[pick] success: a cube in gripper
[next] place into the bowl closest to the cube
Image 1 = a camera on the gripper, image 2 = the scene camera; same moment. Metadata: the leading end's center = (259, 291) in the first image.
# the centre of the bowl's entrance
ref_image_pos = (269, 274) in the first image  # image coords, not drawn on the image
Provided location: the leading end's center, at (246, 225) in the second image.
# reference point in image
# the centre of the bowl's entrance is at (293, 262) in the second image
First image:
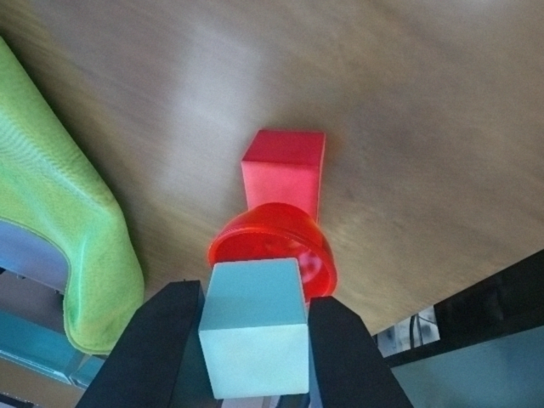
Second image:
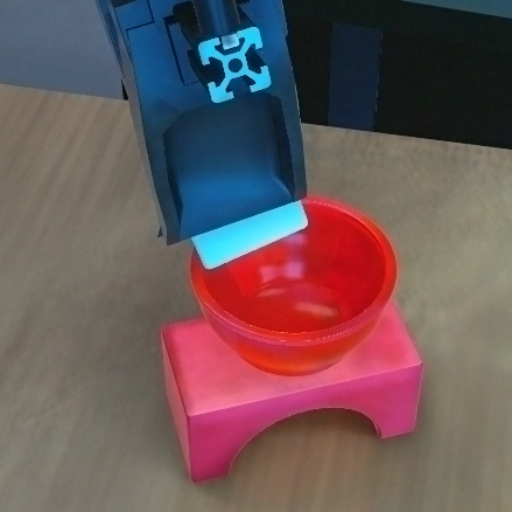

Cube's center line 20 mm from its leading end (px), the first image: (258, 352)
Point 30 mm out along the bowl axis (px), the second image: (296, 161)
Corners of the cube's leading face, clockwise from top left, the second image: (185, 223), (282, 181), (310, 227), (207, 272)
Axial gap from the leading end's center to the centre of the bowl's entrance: 13.8 mm
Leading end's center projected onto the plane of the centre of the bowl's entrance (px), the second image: (246, 269)
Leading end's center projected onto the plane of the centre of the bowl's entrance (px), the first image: (269, 255)

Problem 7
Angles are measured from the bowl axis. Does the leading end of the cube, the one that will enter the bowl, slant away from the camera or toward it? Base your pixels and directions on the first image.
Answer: away

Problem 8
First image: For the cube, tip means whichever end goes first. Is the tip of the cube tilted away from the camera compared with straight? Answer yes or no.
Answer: yes

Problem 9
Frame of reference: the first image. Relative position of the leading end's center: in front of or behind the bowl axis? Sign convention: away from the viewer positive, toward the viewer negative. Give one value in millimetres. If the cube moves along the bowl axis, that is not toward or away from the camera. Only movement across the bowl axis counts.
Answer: -10.8

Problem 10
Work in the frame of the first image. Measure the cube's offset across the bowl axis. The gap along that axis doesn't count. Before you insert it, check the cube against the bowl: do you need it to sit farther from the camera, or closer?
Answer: Farther

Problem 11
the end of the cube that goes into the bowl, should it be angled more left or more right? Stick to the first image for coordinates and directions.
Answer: right

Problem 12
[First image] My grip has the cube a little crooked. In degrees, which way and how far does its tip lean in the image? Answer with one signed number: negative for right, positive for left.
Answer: 11°

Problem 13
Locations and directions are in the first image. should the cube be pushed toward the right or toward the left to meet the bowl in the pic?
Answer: toward the right

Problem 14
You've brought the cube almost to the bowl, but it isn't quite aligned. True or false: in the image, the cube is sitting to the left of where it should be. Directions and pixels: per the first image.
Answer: True
